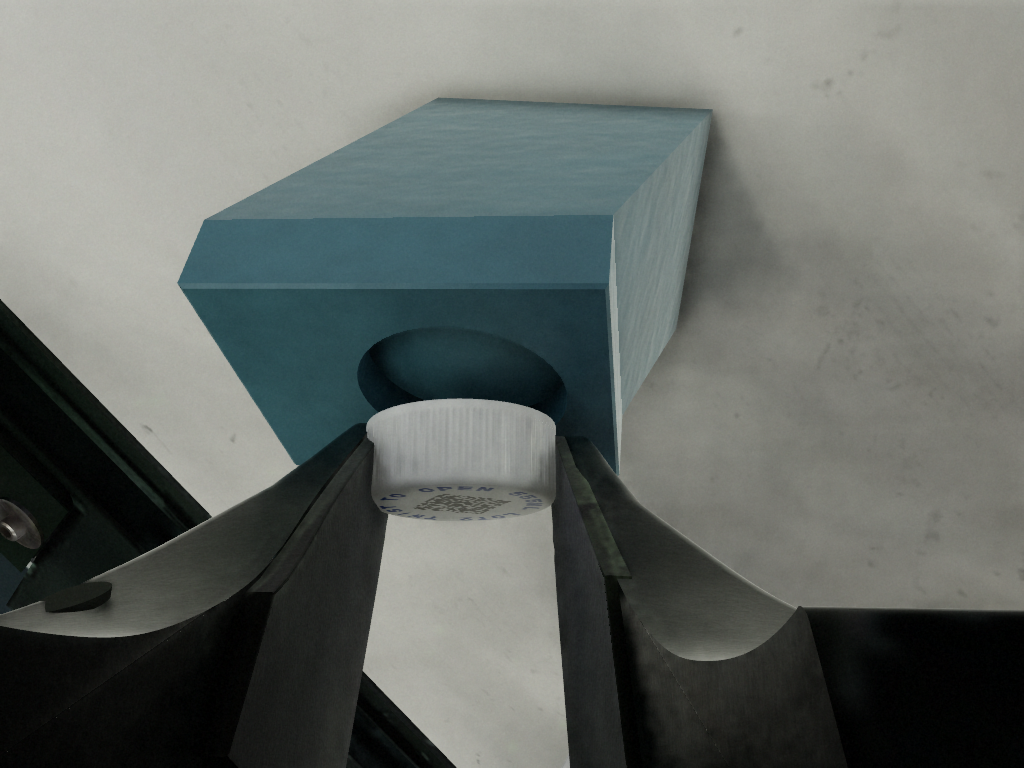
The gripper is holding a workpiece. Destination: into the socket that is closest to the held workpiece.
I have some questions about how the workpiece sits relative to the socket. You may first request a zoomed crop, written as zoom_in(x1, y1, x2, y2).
zoom_in(320, 230, 730, 640)
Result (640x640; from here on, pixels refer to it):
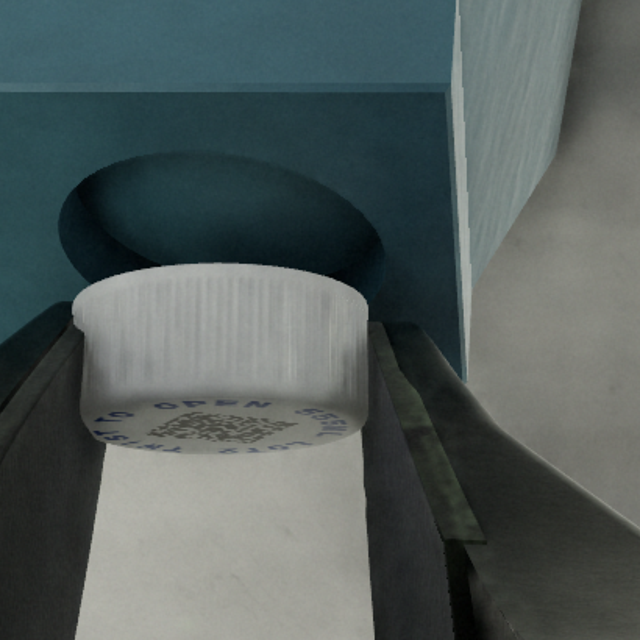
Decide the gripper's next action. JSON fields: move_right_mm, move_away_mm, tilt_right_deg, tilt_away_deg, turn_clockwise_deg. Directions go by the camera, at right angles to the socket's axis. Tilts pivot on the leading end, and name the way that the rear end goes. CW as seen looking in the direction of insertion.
{"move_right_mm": -0.9, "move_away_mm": -0.2, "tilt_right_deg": -9, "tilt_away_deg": -14, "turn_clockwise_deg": 0}
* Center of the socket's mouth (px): [221, 254]
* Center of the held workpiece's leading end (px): [221, 309]
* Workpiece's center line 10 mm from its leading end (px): [220, 404]
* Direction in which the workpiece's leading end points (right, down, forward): [-0.01, -0.94, 0.34]
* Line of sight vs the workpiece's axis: 73°
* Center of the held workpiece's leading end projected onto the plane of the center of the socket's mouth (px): [229, 256]
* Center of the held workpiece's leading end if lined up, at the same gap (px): [212, 306]
